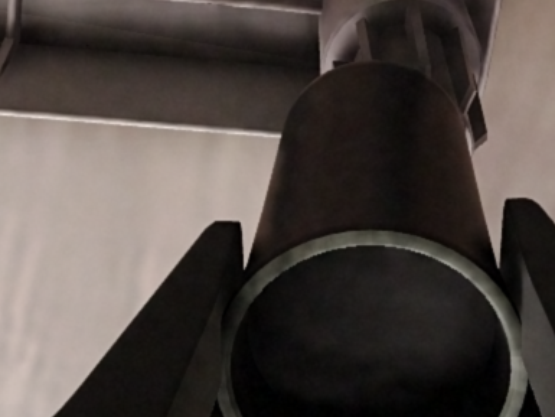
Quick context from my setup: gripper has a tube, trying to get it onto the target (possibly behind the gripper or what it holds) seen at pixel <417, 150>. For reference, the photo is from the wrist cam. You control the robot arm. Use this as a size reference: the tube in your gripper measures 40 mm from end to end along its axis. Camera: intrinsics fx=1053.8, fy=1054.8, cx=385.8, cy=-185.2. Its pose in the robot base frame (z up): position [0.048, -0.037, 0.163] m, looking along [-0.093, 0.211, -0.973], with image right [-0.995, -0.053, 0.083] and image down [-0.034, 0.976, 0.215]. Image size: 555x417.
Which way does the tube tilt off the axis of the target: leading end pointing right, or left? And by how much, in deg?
Right, 4°
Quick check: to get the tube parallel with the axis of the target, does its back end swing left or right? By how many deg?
Right, 4°
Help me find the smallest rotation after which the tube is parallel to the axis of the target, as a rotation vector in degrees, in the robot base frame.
[0, -5, 0]
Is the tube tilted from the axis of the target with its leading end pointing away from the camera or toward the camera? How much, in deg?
Away, 1°
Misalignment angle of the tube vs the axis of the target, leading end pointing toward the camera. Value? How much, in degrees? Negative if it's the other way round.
-1
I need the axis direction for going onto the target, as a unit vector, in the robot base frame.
[0.00, 0.00, -1.00]
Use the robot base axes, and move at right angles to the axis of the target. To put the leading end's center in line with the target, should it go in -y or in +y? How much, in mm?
+y, 2.3 mm
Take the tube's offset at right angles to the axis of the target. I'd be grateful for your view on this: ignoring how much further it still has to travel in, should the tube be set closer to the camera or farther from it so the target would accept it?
farther
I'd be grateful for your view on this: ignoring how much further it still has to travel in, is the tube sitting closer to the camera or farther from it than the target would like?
closer
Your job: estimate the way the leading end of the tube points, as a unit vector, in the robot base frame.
[-0.08, 0.00, -1.00]
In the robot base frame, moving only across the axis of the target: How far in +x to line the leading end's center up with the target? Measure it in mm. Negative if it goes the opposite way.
-5.8
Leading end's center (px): (373, 139)
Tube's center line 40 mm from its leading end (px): (370, 373)
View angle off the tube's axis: 29°
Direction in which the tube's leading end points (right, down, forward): [0.00, -0.21, 0.98]
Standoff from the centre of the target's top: 1.4 mm
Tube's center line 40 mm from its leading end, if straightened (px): (406, 374)
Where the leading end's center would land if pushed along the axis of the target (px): (373, 133)
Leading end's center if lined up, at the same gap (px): (419, 156)
